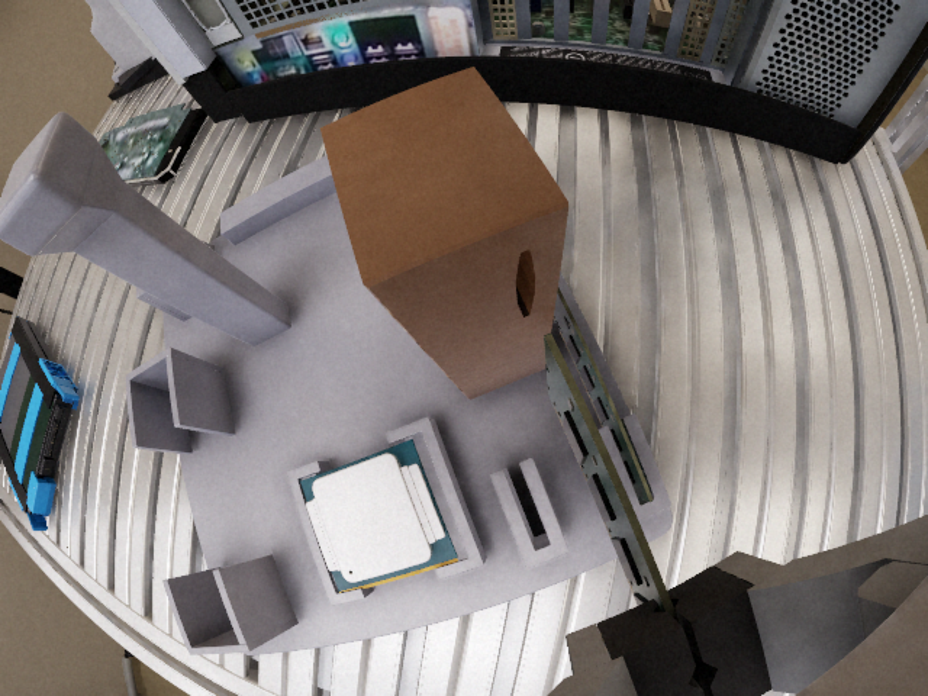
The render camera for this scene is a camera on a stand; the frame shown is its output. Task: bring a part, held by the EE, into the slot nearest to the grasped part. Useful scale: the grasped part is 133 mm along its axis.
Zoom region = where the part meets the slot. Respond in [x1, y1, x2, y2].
[350, 220, 810, 680]
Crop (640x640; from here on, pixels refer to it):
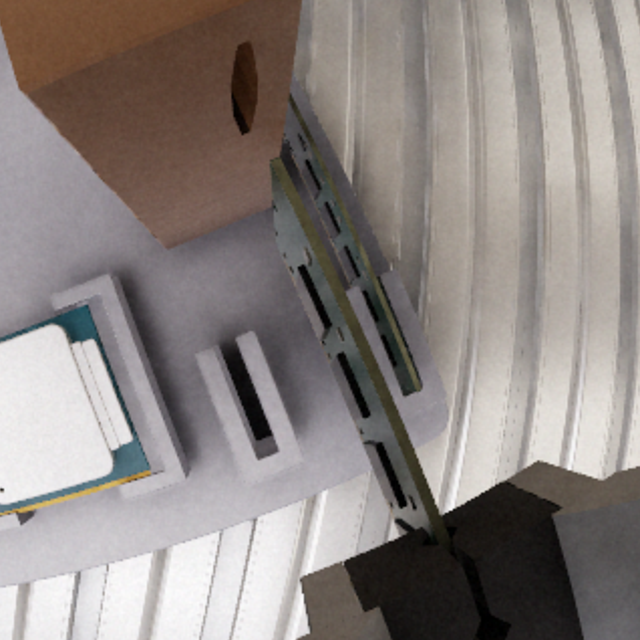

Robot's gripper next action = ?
Tilt the part's rear end 9° further from the camera, pivoting on its leading end. Move the part 2.4 mm to the right and 2.2 mm nearer to the camera. Then slide it straight in.
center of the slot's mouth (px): (244, 96)
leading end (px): (277, 206)
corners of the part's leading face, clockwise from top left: (269, 159), (279, 155), (282, 239), (275, 242)
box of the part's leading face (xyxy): [269, 155, 282, 242]
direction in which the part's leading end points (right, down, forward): [-0.32, -0.83, 0.46]
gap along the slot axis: 15.9 mm
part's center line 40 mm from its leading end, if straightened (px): (386, 473)
